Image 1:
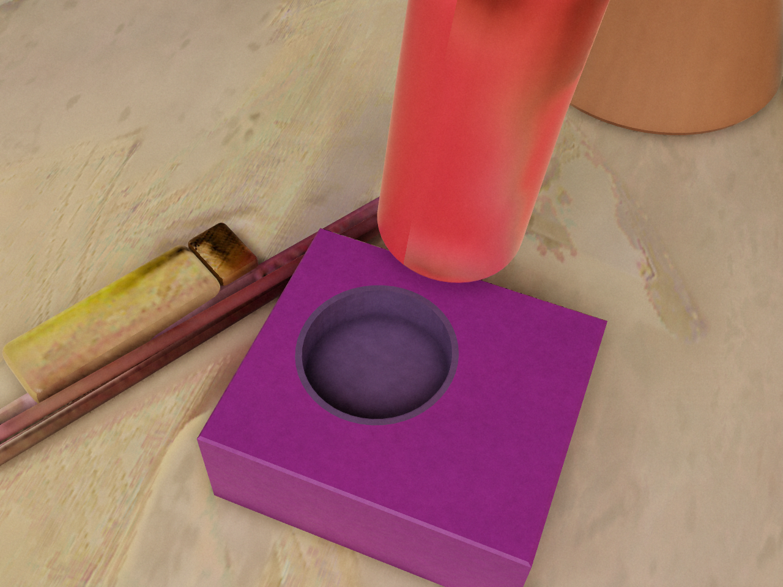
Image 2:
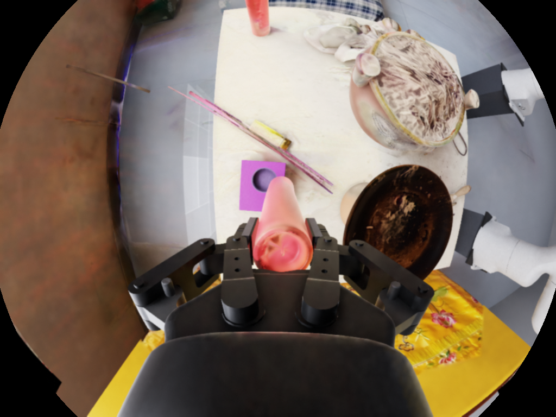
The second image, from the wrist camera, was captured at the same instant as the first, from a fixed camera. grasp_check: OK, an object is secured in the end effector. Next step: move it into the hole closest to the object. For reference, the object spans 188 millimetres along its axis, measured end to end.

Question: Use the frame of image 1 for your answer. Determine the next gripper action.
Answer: Tilt the object's tail end 5 degrees left, pivoting on its leading end. Shift the object 15.7 mm left and 24.0 mm to the near side. Then guide it straight in.
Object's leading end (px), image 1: (450, 224)
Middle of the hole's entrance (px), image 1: (377, 351)
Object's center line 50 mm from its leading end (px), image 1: (490, 70)
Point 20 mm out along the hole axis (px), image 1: (378, 305)
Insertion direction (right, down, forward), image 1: [-0.03, 0.59, 0.81]
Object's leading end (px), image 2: (281, 188)
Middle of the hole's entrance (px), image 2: (264, 180)
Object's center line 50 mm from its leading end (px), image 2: (281, 196)
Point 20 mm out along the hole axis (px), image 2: (263, 181)
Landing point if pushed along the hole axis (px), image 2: (281, 186)
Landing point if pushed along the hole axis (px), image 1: (443, 281)
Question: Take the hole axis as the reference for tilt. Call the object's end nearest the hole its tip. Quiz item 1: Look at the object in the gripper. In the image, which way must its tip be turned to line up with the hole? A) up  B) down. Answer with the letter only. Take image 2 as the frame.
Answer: B
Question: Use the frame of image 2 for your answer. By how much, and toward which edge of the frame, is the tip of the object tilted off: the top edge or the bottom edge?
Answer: 5° toward the top edge
